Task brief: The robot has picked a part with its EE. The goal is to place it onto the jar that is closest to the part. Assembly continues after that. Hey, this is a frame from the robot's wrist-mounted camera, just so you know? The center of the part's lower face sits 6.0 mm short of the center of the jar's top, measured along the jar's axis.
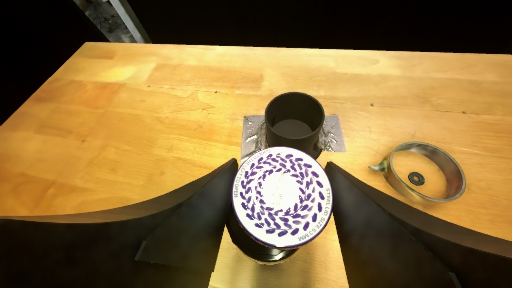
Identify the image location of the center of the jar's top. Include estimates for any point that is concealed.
x=265, y=209

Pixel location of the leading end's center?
x=280, y=193

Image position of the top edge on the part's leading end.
x=277, y=150

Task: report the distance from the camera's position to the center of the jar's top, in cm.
13.2 cm

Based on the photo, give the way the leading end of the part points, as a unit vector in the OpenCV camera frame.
[0.10, 0.50, 0.86]

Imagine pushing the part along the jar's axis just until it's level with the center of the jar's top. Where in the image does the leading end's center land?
x=280, y=195

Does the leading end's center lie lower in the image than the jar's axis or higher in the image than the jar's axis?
Higher

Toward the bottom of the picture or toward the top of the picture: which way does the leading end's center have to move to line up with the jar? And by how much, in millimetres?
Down, 9 mm

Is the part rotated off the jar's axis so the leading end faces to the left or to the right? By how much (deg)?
Left, 0.4 degrees

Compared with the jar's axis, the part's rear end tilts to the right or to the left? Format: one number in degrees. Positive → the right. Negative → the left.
0.4
